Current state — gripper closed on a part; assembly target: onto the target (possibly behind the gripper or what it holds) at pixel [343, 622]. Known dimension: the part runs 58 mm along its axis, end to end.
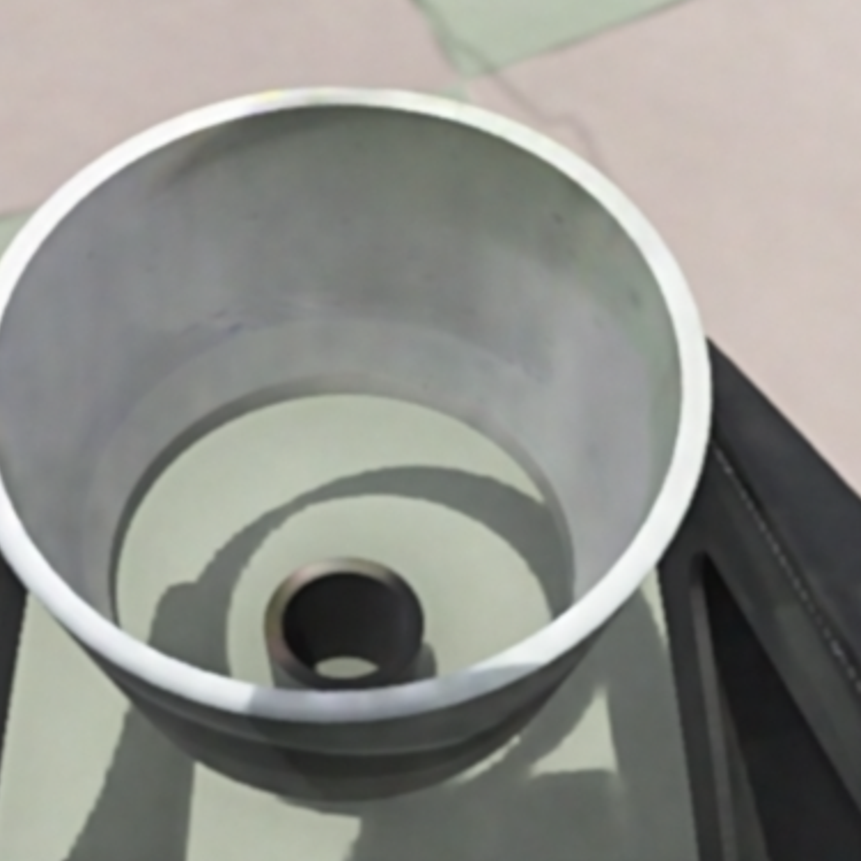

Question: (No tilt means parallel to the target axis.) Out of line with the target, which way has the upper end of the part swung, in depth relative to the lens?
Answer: Toward the lens

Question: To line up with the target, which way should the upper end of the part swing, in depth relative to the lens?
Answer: Away from the lens

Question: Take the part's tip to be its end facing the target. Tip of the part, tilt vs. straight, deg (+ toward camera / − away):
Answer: -5°

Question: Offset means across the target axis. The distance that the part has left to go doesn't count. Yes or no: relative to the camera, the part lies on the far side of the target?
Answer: Yes

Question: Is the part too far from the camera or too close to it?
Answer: Too far from the camera, by 3.9 mm.

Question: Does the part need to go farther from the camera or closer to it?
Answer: Closer to the camera, by 3.9 mm.
